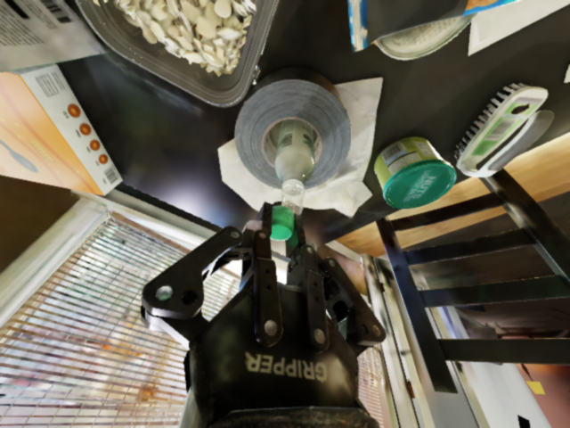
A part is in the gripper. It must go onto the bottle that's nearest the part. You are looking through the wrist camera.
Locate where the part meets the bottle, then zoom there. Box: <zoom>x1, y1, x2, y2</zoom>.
<zoom>240, 160, 340, 260</zoom>
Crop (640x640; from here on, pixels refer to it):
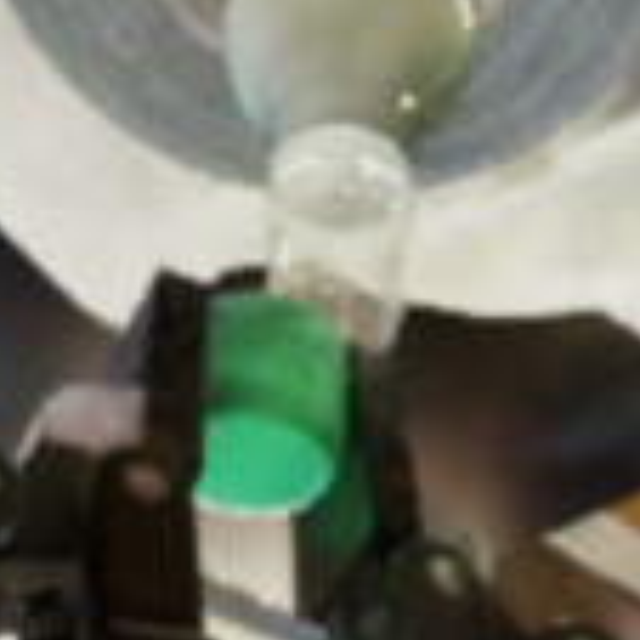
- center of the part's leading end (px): [259, 349]
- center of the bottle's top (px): [331, 317]
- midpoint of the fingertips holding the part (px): [251, 357]
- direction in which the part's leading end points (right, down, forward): [0.07, -0.77, 0.64]
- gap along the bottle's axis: 4.5 mm
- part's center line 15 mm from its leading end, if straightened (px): [250, 433]
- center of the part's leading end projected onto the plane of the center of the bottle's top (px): [261, 326]
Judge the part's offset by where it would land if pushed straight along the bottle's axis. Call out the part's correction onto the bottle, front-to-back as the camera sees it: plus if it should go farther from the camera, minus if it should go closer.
-3.3 mm
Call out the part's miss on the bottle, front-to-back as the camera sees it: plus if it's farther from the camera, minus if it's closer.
+3.3 mm
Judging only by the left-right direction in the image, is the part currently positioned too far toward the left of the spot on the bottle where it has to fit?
Yes
